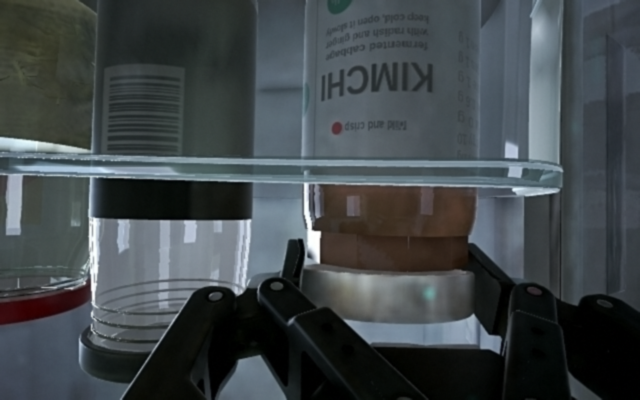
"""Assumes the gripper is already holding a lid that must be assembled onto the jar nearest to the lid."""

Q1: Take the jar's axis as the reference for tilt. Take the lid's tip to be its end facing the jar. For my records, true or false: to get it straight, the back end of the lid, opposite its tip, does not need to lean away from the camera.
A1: False
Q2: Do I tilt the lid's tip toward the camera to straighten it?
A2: Yes.
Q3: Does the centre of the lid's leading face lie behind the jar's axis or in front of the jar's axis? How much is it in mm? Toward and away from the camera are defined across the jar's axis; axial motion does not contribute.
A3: Can't tell exactly from this view: probably between 4.0 mm in front and 10.0 mm behind. A closer look or another angle would help.
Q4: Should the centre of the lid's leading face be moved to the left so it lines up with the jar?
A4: No
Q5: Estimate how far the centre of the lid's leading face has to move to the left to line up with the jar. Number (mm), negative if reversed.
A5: -0.9
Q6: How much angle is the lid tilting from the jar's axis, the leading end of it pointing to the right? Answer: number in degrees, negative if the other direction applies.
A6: -0.8
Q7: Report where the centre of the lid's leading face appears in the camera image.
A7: x=381, y=268
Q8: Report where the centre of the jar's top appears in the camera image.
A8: x=384, y=258
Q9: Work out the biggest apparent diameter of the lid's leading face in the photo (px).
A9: 177 px
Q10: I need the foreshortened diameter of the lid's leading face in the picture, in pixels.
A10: 12 px
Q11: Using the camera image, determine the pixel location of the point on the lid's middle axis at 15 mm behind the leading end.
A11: x=381, y=303
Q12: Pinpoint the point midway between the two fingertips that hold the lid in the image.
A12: x=376, y=253
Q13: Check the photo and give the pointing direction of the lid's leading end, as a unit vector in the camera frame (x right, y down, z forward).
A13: [0.03, -0.99, 0.12]
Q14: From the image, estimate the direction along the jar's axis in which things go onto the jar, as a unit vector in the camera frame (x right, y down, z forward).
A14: [0.02, -1.00, 0.03]
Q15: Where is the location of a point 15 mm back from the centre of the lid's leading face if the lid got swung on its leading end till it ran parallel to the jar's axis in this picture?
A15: x=381, y=302
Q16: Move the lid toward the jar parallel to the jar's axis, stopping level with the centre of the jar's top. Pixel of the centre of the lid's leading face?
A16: x=382, y=258
